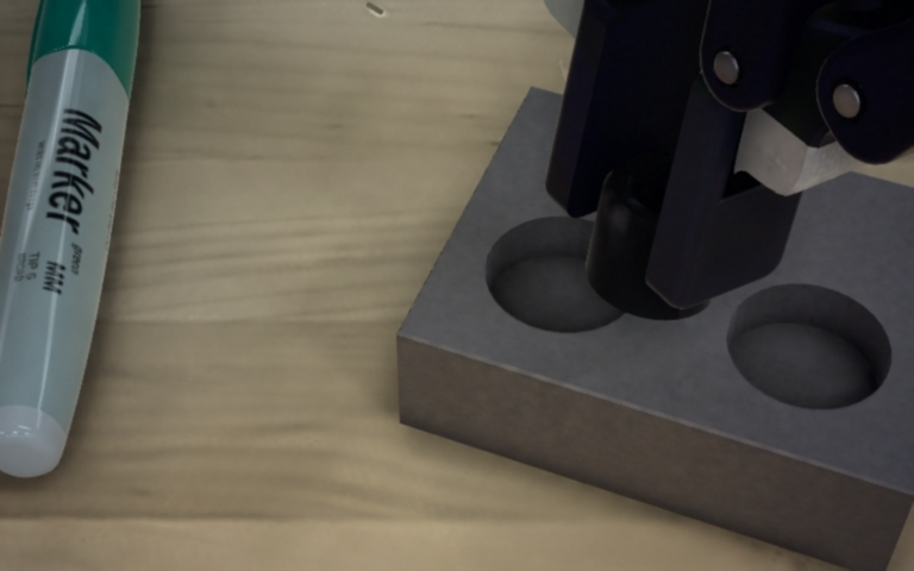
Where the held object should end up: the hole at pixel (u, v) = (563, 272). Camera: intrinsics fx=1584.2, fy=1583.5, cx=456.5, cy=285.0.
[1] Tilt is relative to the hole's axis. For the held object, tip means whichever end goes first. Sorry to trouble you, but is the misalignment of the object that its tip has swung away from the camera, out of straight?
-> No

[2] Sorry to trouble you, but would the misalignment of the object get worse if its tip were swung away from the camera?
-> No

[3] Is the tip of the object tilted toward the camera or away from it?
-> toward

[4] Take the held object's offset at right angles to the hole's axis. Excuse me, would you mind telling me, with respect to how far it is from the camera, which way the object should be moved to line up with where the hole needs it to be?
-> Farther from the camera

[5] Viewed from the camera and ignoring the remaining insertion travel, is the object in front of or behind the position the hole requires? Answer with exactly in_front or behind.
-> in_front

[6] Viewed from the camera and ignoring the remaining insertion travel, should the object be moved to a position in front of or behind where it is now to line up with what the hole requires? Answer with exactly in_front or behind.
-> behind

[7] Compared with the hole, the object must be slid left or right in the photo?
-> Left

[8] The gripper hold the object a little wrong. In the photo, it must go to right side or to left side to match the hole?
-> Left side

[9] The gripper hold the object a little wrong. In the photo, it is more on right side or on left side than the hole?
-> Right side

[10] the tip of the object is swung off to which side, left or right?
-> left
